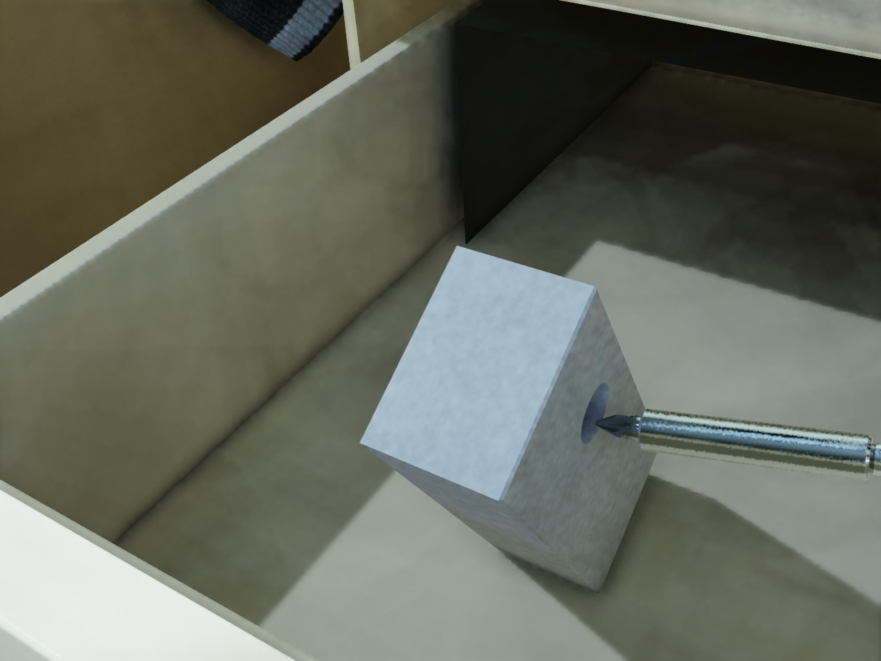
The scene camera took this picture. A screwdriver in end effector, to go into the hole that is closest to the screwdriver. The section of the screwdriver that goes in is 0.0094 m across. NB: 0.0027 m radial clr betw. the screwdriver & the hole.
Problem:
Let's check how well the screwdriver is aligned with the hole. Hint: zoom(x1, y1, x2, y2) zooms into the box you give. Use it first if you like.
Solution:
zoom(540, 290, 760, 510)
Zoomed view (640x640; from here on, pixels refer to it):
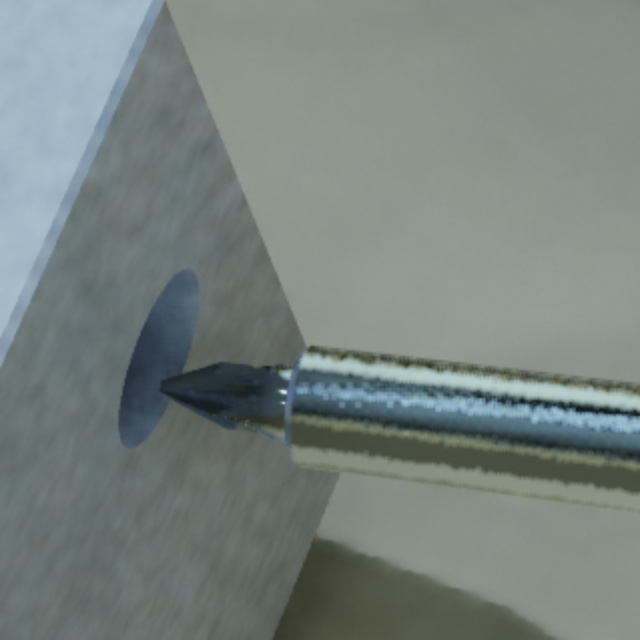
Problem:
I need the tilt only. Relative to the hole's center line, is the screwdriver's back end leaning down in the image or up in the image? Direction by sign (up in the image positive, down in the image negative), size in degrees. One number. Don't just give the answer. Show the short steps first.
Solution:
Leading end at (161, 387)
30 mm back along its center line: (552, 437)
If it were straight, that would be at (535, 522)
The difference has a component of 85.9 px up in the image
At about 13.51 px/mm, that's 85.9 / 13.51 = 6.4 mm
Its back end leans asin(6.4 / 30) = 12° that way, so its leading end points down in the image
=> 12
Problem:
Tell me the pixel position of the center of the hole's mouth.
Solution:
(159, 359)
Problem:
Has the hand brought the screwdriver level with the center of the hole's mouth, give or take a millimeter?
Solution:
Yes
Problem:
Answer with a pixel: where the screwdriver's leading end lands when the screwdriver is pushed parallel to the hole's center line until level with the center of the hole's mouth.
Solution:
(157, 386)
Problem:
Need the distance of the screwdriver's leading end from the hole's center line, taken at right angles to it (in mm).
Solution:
2.9 mm
